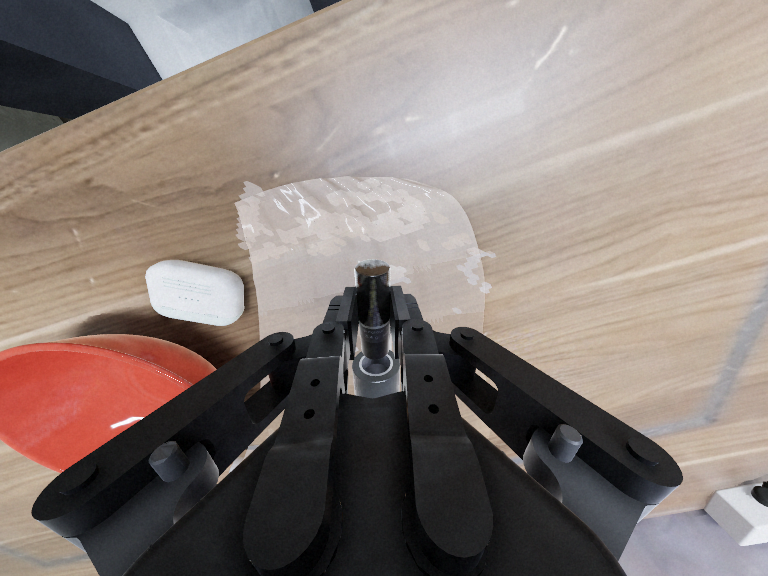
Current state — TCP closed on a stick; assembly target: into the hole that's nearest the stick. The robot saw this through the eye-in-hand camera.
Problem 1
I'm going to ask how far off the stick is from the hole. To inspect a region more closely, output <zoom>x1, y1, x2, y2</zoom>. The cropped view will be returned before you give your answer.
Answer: <zoom>280, 210, 470, 400</zoom>
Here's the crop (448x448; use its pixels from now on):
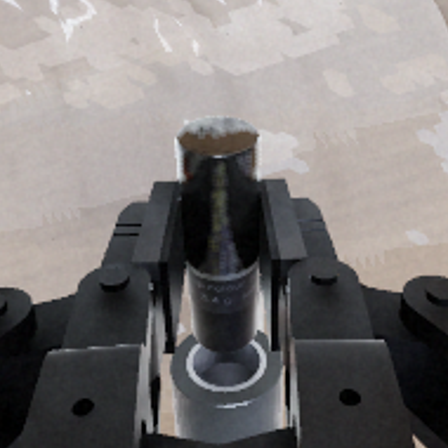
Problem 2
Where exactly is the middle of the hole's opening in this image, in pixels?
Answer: [226, 360]
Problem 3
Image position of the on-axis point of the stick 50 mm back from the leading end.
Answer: [219, 179]
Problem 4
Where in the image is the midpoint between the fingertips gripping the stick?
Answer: [221, 228]
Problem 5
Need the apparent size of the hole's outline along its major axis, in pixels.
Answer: 68 px
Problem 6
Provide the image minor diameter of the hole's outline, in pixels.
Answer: 50 px
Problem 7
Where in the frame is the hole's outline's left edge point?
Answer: [192, 362]
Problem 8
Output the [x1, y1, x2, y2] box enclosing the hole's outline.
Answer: [192, 337, 260, 387]
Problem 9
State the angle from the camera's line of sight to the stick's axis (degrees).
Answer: 41°
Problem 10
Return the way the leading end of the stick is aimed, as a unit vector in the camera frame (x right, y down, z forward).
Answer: [0.00, 0.82, 0.57]
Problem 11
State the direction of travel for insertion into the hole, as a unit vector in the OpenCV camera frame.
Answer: [0.01, 0.90, 0.43]
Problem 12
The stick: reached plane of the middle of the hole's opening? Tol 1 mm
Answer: no
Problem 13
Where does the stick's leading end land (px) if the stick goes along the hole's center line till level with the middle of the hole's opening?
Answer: [226, 371]
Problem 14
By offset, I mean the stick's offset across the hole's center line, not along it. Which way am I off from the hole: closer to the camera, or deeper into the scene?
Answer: Closer to the camera.
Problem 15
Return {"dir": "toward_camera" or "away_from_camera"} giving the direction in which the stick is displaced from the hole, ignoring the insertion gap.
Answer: {"dir": "toward_camera"}
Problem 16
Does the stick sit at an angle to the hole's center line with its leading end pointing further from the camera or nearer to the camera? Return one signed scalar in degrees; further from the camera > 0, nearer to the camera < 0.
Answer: +9
